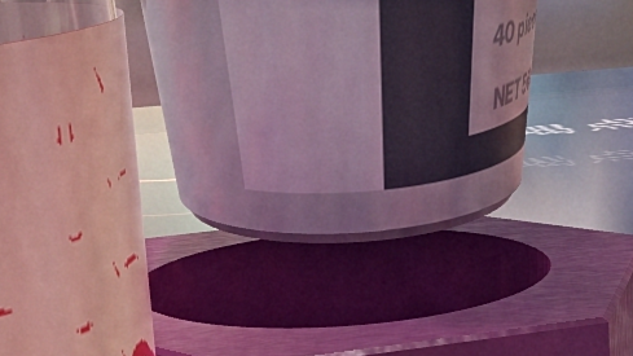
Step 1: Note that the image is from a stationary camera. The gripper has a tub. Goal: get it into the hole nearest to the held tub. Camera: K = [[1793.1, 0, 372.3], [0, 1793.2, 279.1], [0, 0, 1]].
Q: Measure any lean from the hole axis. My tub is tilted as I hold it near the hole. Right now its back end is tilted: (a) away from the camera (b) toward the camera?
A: b

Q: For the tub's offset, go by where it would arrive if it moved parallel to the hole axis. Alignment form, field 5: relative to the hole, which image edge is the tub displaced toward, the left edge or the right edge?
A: Right edge

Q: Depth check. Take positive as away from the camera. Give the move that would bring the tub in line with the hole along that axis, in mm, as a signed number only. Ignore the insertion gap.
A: -11.4
